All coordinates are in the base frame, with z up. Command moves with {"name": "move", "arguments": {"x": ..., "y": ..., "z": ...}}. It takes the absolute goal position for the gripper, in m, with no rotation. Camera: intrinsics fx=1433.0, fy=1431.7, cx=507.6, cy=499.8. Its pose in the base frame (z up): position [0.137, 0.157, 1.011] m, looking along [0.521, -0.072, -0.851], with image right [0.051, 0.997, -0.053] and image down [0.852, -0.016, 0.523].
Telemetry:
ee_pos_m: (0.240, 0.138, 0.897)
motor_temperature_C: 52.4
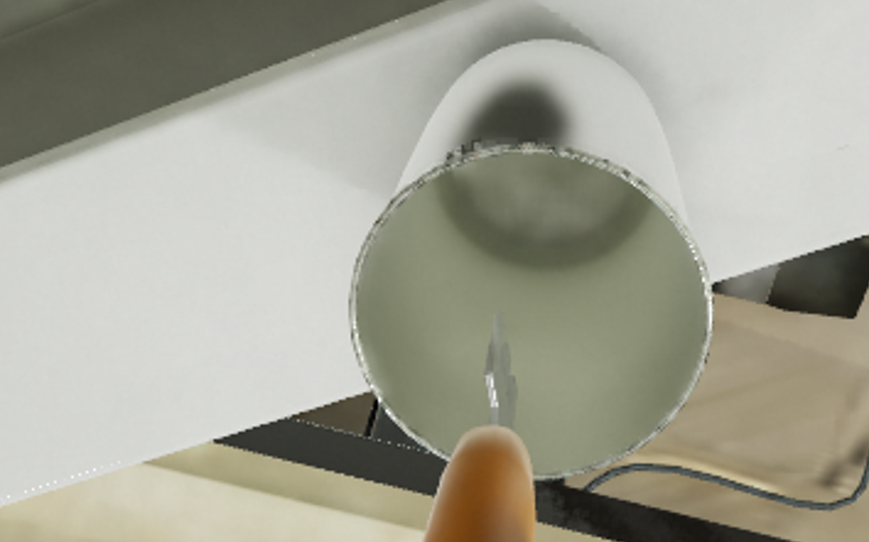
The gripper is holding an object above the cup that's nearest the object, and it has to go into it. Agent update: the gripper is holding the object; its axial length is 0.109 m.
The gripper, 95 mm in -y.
{"name": "move", "arguments": {"x": 0.240, "y": 0.043, "z": 0.897}}

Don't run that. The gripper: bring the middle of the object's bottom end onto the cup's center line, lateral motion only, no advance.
{"name": "move", "arguments": {"x": 0.245, "y": 0.141, "z": 0.897}}
